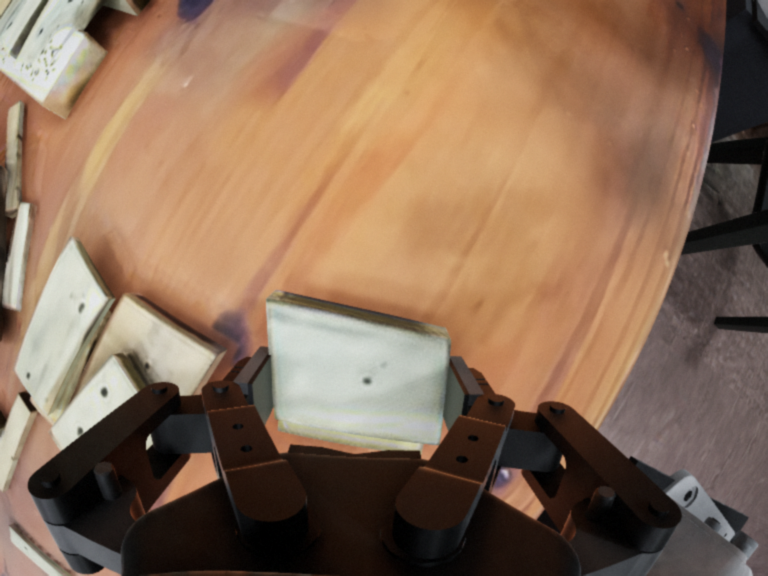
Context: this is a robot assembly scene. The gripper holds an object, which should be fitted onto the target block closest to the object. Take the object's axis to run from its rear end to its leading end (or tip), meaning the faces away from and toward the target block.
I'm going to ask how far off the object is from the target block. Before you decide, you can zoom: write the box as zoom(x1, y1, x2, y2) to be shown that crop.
zoom(240, 150, 630, 540)
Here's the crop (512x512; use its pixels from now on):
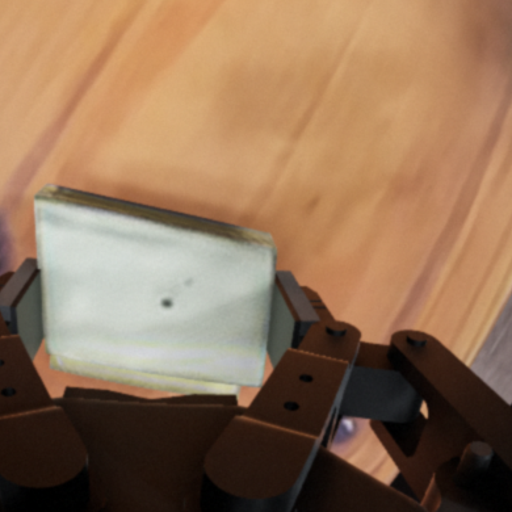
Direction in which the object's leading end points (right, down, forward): [-0.04, -0.15, 0.99]
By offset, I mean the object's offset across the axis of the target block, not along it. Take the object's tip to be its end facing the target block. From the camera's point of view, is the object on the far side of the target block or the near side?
The near side
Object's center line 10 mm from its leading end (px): [155, 294]
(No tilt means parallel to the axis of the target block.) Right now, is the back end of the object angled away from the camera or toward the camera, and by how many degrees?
Away from the camera, 7 degrees
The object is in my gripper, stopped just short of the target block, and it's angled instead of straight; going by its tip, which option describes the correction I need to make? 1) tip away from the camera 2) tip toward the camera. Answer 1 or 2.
1
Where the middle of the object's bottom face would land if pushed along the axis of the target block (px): [157, 277]
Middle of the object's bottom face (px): [156, 282]
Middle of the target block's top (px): [152, 335]
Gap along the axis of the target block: 7.1 mm
